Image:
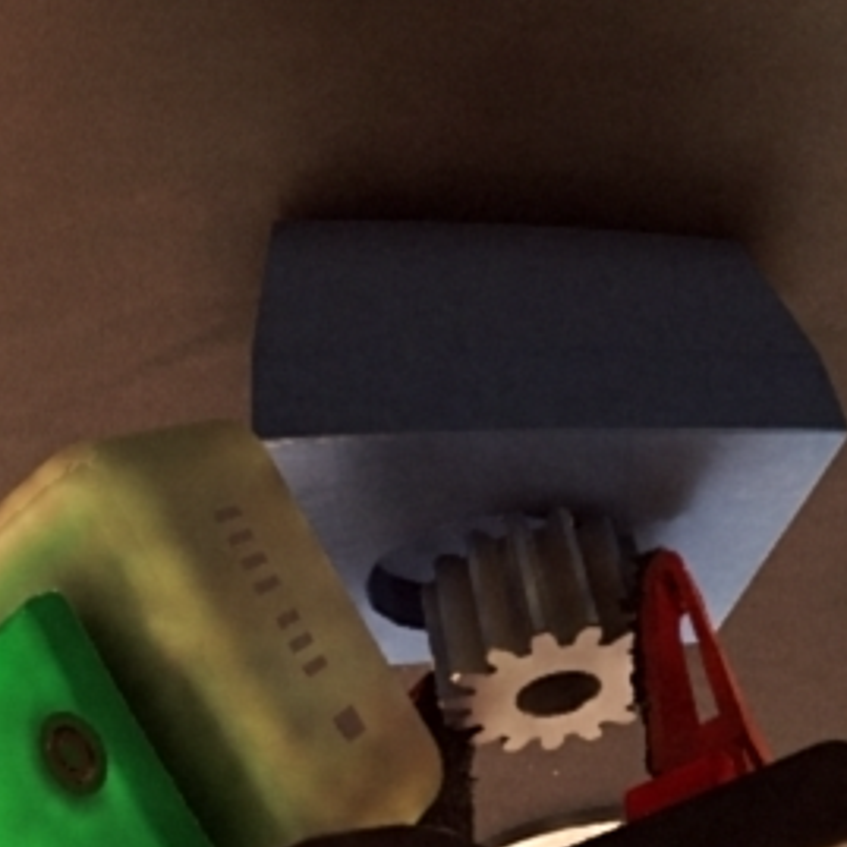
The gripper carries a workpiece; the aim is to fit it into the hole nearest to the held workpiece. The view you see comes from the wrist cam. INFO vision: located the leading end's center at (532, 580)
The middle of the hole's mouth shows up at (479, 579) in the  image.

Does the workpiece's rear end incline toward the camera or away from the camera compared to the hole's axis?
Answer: toward
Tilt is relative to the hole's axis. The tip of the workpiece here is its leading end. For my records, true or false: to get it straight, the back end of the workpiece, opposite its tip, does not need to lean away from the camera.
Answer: False
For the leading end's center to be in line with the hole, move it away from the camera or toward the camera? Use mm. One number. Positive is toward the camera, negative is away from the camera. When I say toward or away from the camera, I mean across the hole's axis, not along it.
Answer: -3.1
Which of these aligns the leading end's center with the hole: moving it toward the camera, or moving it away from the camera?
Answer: away
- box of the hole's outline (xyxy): [365, 514, 592, 632]
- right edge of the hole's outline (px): (592, 560)
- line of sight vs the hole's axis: 60.4°
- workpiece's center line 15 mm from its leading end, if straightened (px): (545, 651)
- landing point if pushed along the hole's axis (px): (529, 563)
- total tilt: 6.6°
